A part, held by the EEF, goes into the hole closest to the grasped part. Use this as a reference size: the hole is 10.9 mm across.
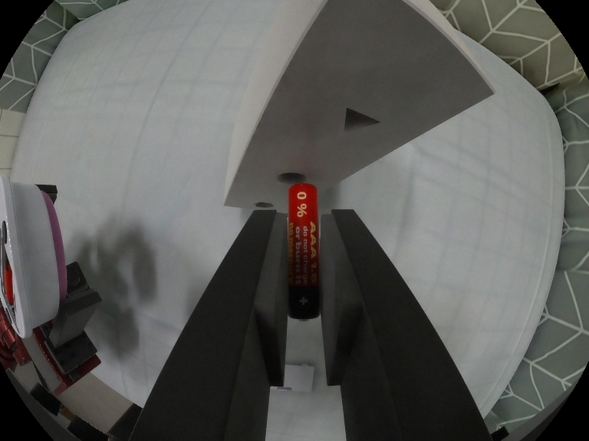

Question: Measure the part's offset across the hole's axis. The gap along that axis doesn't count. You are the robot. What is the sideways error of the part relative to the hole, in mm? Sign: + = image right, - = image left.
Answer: +4.0 mm

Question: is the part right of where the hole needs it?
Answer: yes

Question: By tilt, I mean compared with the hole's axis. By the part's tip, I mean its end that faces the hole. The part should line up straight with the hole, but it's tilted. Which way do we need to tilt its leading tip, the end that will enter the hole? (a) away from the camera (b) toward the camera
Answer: b

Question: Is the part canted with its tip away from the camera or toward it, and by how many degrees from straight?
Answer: Tip away from the camera, 4°
